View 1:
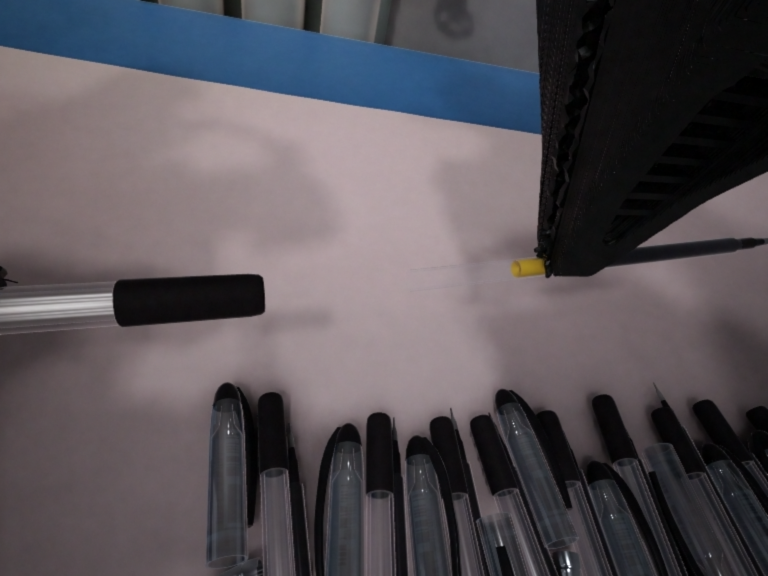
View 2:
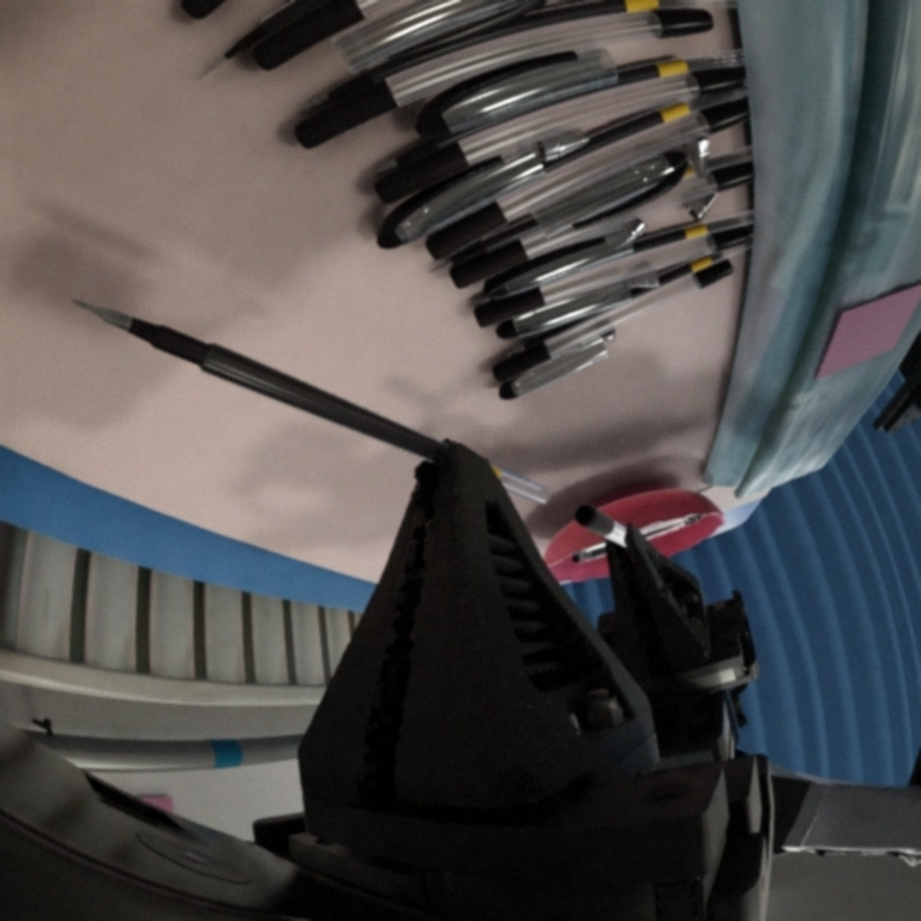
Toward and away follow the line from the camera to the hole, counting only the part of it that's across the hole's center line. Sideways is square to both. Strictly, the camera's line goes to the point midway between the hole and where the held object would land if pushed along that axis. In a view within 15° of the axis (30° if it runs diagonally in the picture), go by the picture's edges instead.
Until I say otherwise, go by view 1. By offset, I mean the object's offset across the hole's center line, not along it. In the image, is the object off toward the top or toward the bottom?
Top

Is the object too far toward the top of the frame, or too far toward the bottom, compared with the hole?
Too far toward the top

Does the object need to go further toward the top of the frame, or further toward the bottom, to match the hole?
Further toward the bottom

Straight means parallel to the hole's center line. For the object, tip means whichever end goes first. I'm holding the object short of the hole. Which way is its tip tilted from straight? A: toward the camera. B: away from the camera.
B

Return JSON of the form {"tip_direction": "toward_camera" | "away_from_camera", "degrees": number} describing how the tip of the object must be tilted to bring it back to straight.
{"tip_direction": "toward_camera", "degrees": 3}

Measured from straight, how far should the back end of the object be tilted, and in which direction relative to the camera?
3°, away from the camera

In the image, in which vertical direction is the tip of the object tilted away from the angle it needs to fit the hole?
Down

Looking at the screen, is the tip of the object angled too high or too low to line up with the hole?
Too low

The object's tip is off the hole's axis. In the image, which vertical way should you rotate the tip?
Up
